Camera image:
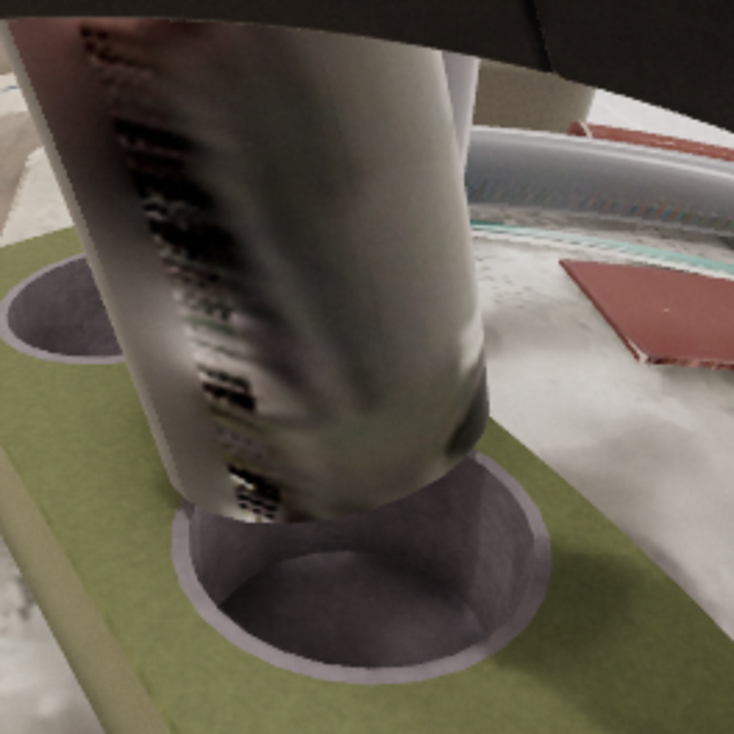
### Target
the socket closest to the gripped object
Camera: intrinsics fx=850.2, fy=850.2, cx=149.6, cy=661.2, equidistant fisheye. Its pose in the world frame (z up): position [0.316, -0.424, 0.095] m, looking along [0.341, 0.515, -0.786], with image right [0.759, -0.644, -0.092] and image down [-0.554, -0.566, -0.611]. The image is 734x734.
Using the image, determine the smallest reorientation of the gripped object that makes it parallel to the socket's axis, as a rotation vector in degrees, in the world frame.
[12, 6, 0]
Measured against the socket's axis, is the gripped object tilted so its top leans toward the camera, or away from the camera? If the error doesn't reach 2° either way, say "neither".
Away
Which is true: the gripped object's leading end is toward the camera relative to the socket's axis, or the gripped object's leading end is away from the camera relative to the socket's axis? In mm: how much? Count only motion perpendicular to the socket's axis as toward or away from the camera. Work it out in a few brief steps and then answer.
Leading end at (324, 418), socket at (365, 529)
Gap along the axis ≈ 7.7 mm
Pushed straight in, it lands at (321, 475)
Its miss has a component of 49.3 px away from the camera
Scale that way ≈ 6.3 px/mm
Offset = 49.3 / 6.3 = 7.8 mm
So: Away, 7.8 mm
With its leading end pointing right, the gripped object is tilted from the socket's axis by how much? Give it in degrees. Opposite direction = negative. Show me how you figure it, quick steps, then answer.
Leading end at (324, 418)
30 mm back along its center line: (254, 134)
If it were straight, that would be at (333, 133)
The difference has a component of 81.0 px left
At about 12.01 px/mm, that's 81.0 / 12.01 = 6.7 mm
Its top leans asin(6.7 / 30) = 13° that way, so its leading end points right
So: 13
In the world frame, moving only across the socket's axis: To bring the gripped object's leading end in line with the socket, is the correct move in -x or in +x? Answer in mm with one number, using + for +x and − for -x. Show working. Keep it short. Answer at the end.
Move right ≈ 5.1 mm, along [0.60, -0.80, 0.00]
Move away from the camera ≈ -7.8 mm, along [0.80, 0.60, 0.00]
x: 5.1 × 0.6 + -7.8 × 0.8 = -3.2 mm
So: -3.2
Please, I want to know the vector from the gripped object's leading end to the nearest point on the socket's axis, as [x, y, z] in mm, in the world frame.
[-3.2, -8.8, 0.0]
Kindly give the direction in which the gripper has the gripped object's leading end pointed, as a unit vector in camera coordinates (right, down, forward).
[0.30, 0.65, 0.69]
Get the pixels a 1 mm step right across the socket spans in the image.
9.8
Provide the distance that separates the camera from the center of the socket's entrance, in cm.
8.7 cm
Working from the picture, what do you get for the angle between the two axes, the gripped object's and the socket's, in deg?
13°
